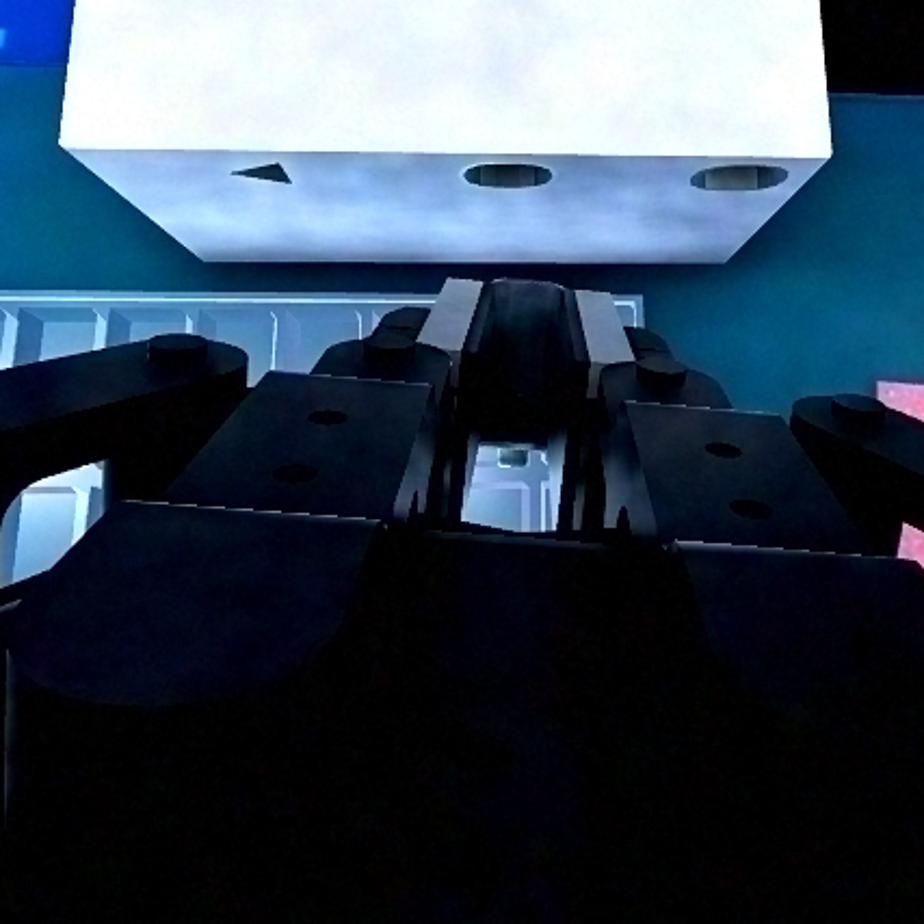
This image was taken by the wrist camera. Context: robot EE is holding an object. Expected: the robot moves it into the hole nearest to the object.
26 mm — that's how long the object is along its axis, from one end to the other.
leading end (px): (528, 286)
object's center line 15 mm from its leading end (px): (518, 386)
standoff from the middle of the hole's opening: 1.8 cm
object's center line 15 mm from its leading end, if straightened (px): (528, 387)
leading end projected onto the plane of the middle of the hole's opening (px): (527, 173)
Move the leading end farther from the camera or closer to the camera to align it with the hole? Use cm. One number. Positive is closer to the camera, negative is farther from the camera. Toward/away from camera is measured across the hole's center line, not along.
-0.1
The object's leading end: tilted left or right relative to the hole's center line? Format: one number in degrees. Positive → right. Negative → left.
+5.5
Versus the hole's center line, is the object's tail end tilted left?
yes
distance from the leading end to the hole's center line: 0.3 cm
